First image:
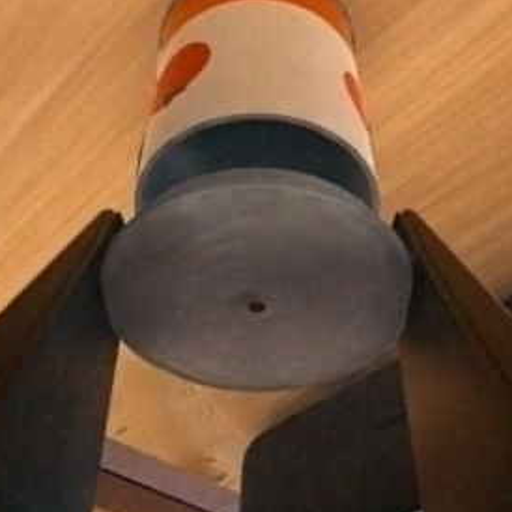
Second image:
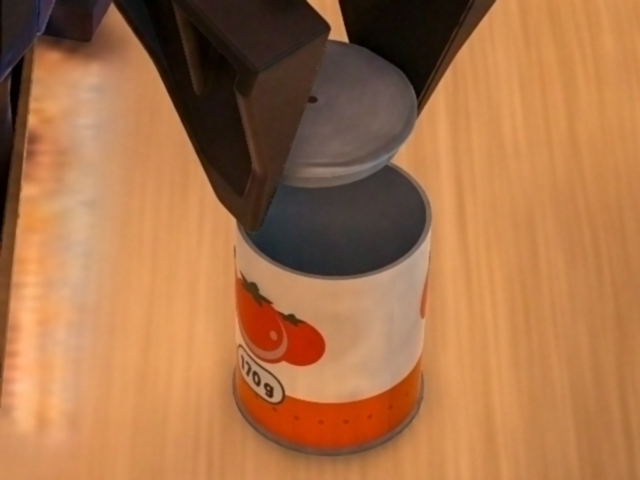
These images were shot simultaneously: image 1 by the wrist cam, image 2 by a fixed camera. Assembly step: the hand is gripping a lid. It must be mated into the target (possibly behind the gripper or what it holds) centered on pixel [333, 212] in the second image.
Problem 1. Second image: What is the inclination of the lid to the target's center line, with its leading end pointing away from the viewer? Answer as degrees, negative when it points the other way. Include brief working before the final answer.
Leading end at [311, 126]
10 mm back along its center line: [312, 91]
If it were straight, that would be at [312, 91]
The difference has a component of 0.1 px toward the viewer
At about 2.89 px/mm, that's 0.1 / 2.89 = 0.0 mm
Its tail end leans asin(0.0 / 10) = 0° that way
Final answer: 0
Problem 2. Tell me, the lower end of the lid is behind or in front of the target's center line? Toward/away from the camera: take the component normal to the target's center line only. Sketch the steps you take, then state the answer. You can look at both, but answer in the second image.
The second image: leading end at [311, 126], target at [333, 212]
The first image: leading end at [256, 269], target at [256, 213]
Let g be the gap along the axis, d the offset away from the second image's camera, and s the offset to the right in the second image
s ≈ -5.3 mm
In the second image it looks 18.8 mm out along the axis: 0.74 g + 0.67 d = 18.8
In the first image it looks 8.6 mm out along the axis: 0.69 g - 0.51 d + 0.51 s = 8.6
Solving: g = 20.4 mm, d = 5.5 mm
Final answer: Behind
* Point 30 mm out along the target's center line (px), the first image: [256, 349]
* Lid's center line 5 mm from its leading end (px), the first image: [256, 294]
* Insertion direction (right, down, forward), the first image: [0.01, -0.68, 0.73]
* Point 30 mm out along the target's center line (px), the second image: [336, 109]
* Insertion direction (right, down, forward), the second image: [-0.02, 0.74, 0.68]
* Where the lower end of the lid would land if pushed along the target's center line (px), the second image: [310, 196]
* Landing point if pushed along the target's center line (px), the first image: [256, 181]
